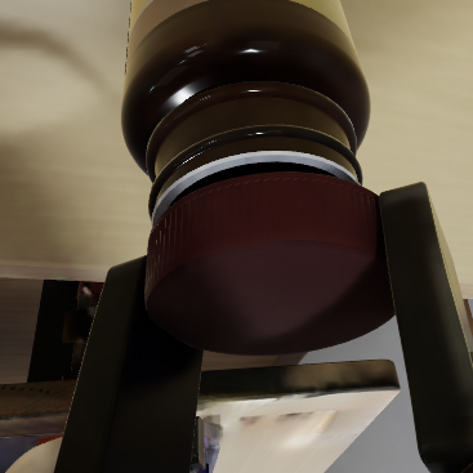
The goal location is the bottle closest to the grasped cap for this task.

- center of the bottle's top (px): [262, 223]
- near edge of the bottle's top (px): [252, 154]
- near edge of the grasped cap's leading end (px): [268, 171]
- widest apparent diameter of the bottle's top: 218 px
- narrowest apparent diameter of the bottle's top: 120 px
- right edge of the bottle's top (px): [367, 208]
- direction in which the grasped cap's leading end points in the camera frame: [-0.09, -0.76, 0.65]
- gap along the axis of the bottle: 3.1 mm
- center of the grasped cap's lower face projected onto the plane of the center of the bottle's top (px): [274, 231]
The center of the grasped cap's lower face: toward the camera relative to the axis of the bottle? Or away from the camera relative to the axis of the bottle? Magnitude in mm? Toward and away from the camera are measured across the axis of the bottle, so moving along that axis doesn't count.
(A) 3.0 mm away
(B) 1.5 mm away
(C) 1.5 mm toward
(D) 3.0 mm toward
A
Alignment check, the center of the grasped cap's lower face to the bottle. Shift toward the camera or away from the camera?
toward
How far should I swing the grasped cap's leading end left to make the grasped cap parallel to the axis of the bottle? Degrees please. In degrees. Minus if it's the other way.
3.9
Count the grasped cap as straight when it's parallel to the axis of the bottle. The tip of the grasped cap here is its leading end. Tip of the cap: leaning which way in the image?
Right
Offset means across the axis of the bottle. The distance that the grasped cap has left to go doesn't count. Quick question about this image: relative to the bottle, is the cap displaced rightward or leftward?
It's displaced rightward.
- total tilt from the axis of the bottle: 3.9°
